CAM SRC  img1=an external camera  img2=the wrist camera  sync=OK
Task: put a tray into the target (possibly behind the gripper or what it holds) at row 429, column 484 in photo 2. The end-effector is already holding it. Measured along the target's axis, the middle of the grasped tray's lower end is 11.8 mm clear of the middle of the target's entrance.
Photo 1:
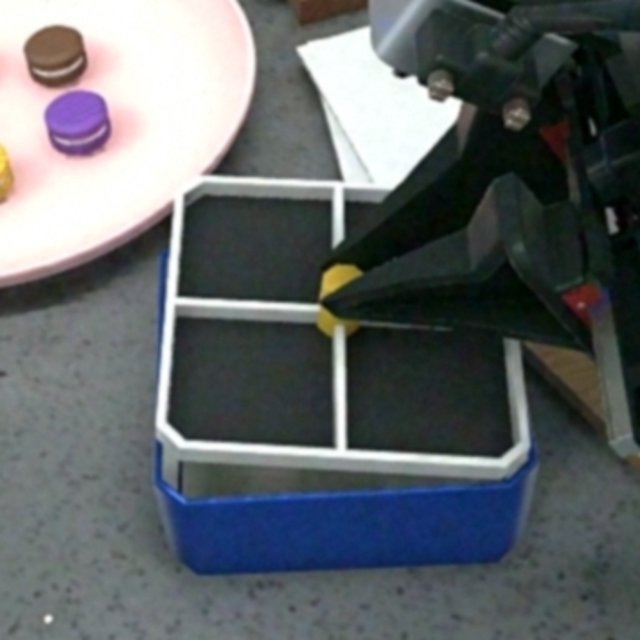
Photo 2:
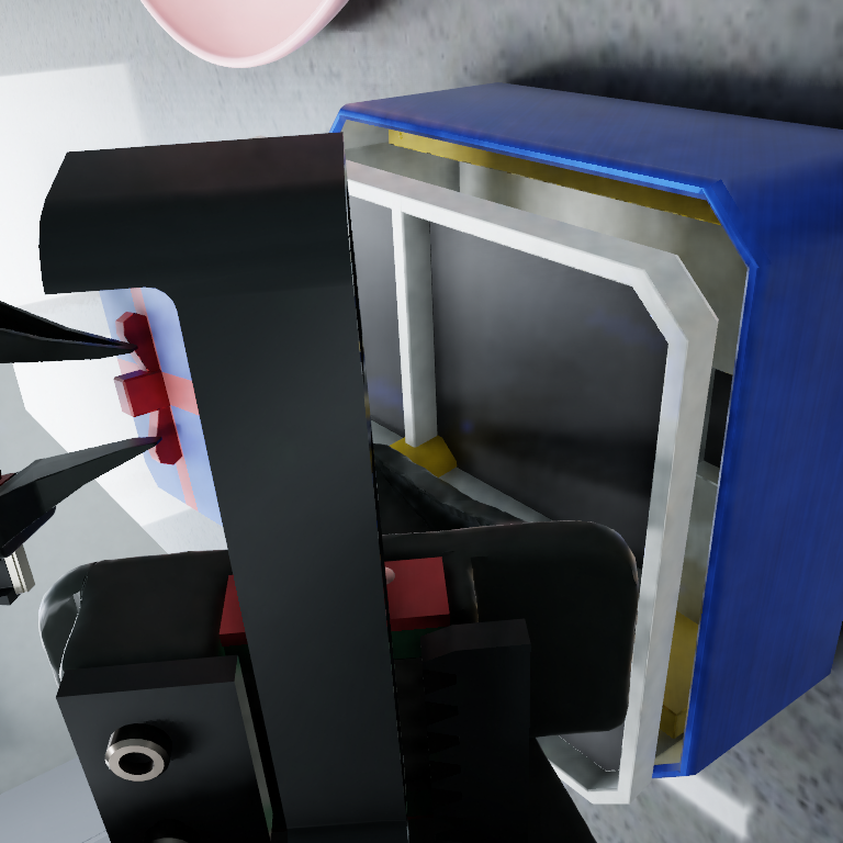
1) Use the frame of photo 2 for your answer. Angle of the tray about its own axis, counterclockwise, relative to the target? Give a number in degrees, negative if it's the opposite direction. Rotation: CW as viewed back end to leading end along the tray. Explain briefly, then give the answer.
Across its leading end, its midline runs from [435, 181] to [450, 650]
Matched to the target, that would run from [422, 178] to [460, 657]
So it's rolled about 3° clockwise
Answer: -3

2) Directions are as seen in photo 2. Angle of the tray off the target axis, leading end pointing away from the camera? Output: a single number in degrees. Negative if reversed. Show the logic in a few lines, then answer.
If it were straight, the tray would be seen about 59° from end-on
It's seen about 55° from end-on
Its back end leans 59 - 55 = 4° toward the camera, so its leading end points away from the camera
Answer: 4

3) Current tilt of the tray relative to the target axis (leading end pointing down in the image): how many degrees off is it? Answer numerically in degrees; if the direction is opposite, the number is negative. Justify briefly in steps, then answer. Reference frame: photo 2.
Leading end at [444, 453]
10 mm back along its center line: [407, 475]
If it were straight, that would be at [403, 470]
The difference has a component of 6.3 px down in the image
At about 5.19 px/mm, that's 6.3 / 5.19 = 1.2 mm
Its back end leans asin(1.2 / 10) = 7° that way, so its leading end points up in the image
Answer: -7

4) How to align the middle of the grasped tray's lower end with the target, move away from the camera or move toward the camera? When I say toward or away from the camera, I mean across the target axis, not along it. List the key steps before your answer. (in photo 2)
Photo 2: leading end at [444, 453], target at [484, 429]
Photo 1: leading end at [336, 326], target at [331, 347]
Let g be the gap along the axis, d the offset away from photo 2's camera, and s the offset downward in photo 2
s ≈ 1.7 mm
In photo 2 it looks 9.2 mm out along the axis: 0.83 g + 0.56 d = 9.2
In photo 1 it looks 6.9 mm out along the axis: 0.63 g - 0.47 d - 0.61 s = 6.9
Solving: g = 11.8 mm, d = -1.1 mm
Answer: Away

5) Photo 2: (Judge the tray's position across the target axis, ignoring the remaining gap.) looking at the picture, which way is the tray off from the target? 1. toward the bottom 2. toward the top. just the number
1

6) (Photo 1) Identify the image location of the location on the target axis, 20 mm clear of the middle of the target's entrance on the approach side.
[330, 307]

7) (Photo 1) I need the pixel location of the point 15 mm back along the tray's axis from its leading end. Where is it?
[342, 297]

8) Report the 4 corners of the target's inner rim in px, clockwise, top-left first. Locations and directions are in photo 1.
[164, 238], [484, 212], [535, 480], [158, 500]

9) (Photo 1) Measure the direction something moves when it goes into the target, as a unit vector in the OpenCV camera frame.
[0.15, 0.58, 0.80]

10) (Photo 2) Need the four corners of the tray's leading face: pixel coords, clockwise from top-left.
[247, 128], [731, 265], [652, 798], [305, 544]

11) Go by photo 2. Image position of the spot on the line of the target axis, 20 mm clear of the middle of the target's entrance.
[405, 459]

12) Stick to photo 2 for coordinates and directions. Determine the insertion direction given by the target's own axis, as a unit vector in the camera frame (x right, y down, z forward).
[0.81, -0.30, 0.51]

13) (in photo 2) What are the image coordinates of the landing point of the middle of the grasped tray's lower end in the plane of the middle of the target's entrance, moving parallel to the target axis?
[489, 435]

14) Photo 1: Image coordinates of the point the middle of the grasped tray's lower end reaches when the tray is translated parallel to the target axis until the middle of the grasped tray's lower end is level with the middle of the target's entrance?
[337, 349]
